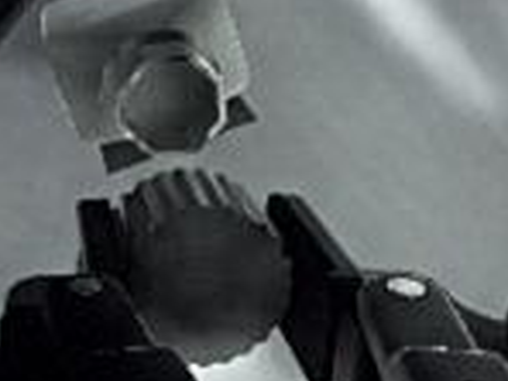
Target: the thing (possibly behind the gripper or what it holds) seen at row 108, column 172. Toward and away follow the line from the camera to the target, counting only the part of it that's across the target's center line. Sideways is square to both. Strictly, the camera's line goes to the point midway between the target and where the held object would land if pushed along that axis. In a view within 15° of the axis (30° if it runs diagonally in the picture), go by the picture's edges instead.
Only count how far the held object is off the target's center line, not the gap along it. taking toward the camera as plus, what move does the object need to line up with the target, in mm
+9.9 mm

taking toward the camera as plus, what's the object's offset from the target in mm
-9.9 mm

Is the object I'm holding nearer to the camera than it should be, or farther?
It's farther than it should be.

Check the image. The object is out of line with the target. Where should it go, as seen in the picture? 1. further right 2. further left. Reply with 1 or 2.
1

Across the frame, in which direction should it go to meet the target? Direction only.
right

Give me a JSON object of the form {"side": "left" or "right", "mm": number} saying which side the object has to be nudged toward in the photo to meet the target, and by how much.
{"side": "right", "mm": 10.6}
